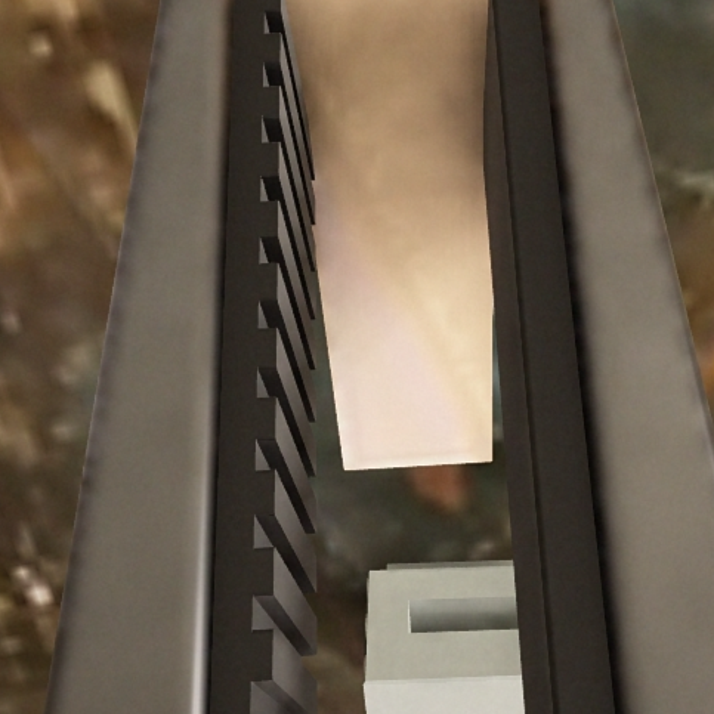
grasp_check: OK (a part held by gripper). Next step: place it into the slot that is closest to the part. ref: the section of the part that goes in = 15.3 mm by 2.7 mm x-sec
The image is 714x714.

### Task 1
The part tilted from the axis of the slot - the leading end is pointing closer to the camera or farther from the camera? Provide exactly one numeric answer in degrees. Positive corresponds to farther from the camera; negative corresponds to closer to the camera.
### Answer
0
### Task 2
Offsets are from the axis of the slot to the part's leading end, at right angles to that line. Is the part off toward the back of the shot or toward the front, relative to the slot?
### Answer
Toward the front
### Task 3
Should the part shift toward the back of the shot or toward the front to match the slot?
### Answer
Toward the back
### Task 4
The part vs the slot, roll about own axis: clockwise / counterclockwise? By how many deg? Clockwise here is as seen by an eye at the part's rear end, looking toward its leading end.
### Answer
Counterclockwise, 3°
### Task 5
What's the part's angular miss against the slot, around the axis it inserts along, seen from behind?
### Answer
3 degrees counterclockwise
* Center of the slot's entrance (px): (479, 613)
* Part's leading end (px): (417, 457)
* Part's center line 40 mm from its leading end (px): (398, 105)
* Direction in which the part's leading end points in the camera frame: [0.01, 0.76, 0.65]
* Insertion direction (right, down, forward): [0.00, 0.76, 0.65]
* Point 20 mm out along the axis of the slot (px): (480, 506)
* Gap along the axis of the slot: 31 mm
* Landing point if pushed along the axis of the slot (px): (425, 637)
